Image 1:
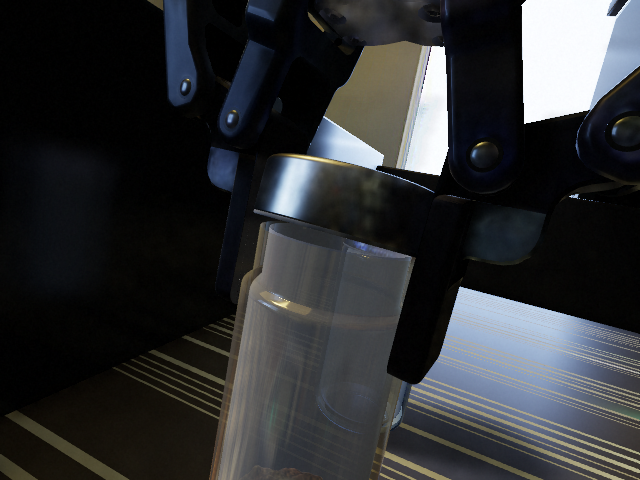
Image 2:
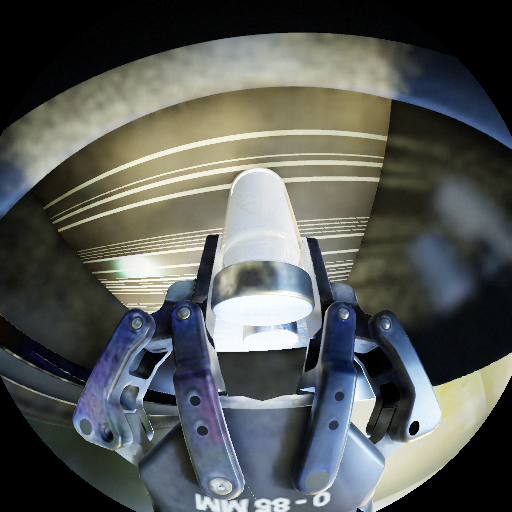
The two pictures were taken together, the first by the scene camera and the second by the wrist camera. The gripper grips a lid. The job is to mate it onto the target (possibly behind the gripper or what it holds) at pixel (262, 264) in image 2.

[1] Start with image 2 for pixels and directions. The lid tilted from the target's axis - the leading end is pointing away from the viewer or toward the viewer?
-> Toward
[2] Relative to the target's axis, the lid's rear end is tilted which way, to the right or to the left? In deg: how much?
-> 1° left
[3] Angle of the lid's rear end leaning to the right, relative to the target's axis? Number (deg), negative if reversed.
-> -1
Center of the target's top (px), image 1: (331, 285)
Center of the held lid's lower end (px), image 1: (342, 237)
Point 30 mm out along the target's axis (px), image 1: (355, 163)
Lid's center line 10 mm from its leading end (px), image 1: (353, 197)
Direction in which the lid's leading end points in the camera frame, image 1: [-0.27, 0.96, 0.02]
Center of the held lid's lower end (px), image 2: (262, 285)
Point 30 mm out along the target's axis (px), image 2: (265, 321)
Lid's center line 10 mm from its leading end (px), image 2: (262, 306)
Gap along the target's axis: 12 mm
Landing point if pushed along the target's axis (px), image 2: (261, 265)
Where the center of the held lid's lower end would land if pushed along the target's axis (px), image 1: (332, 285)
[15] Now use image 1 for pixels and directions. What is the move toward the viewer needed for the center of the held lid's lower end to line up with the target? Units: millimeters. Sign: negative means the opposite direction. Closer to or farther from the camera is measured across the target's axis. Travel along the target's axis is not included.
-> 0
